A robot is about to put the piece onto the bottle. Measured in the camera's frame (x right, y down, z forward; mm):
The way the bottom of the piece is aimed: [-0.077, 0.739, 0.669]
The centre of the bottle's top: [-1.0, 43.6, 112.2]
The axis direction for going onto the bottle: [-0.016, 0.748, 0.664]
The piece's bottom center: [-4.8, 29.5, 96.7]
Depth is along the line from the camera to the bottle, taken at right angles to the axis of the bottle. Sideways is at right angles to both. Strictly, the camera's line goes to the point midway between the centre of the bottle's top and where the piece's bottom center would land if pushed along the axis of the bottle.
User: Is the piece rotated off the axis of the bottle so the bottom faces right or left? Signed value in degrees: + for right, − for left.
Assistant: -3.5
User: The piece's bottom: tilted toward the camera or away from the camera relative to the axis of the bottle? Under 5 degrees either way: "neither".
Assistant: neither
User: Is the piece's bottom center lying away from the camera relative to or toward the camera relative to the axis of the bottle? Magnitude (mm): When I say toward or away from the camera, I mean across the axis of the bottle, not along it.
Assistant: 2.2 mm toward
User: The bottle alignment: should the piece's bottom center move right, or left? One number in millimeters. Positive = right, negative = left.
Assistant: 4.2
